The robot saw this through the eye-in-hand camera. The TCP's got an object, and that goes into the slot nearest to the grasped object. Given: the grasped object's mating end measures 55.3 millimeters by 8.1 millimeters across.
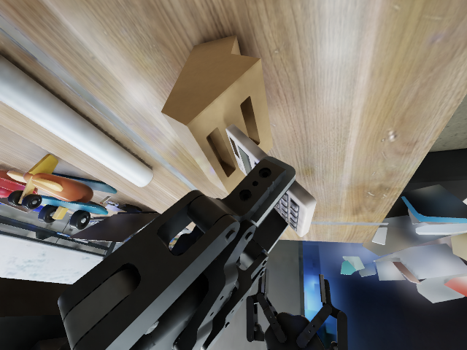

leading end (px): [236, 148]
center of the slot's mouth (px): [223, 155]
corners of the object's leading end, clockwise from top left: [224, 127], [232, 122], [245, 163], [239, 168]
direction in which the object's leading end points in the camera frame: [-0.51, -0.64, 0.58]
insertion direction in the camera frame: [-0.71, -0.46, 0.53]
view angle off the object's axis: 49°
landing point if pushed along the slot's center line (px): [229, 144]
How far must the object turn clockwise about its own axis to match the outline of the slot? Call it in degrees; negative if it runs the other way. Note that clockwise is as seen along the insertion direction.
-2
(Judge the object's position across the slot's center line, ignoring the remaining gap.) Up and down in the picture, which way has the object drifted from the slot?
Up
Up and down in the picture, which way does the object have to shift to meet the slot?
Down
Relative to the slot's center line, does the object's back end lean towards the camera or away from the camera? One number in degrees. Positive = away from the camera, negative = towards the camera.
-7
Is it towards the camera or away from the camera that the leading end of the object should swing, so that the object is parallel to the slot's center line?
towards
